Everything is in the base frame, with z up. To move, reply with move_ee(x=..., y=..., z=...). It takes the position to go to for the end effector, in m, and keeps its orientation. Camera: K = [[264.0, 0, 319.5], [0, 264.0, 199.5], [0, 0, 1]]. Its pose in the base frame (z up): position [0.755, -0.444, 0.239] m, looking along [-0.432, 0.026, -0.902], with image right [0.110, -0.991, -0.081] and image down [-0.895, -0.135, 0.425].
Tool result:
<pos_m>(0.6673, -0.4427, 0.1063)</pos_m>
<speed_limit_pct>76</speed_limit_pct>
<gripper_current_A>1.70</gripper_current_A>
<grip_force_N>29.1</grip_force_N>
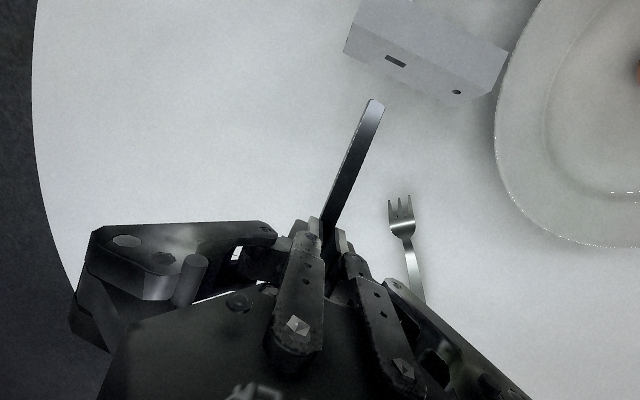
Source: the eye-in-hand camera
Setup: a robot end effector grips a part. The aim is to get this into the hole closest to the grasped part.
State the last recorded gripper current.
1.70 A
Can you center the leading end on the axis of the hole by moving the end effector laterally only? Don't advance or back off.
move_ee(x=0.6658, y=-0.4429, z=0.1029)
